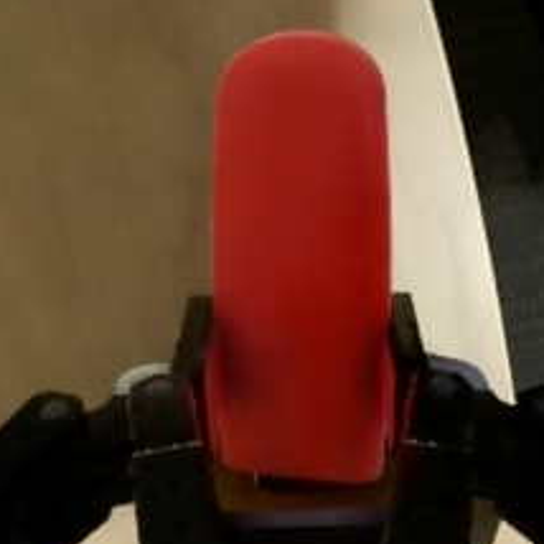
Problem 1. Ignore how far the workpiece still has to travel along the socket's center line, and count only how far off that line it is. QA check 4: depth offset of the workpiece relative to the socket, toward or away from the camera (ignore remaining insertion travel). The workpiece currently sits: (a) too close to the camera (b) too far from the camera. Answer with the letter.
a
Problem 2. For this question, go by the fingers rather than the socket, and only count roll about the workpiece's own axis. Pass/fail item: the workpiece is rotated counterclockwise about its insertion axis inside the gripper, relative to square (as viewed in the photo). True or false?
False
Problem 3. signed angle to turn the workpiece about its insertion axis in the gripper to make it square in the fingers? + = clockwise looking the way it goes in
-9°
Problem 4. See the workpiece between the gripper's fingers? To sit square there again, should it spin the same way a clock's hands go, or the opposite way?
It should spin the opposite way to a clock's hands, by 9°.
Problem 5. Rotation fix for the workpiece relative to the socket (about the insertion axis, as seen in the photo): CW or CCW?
CCW
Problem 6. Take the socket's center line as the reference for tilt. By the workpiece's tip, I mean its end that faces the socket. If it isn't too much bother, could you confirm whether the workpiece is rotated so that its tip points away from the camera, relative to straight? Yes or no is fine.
No
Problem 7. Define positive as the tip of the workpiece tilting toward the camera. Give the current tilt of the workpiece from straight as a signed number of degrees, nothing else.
4
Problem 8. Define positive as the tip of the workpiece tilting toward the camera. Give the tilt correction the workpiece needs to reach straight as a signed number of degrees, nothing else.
-4
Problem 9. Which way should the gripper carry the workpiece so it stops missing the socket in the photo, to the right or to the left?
It should carry it to the right.
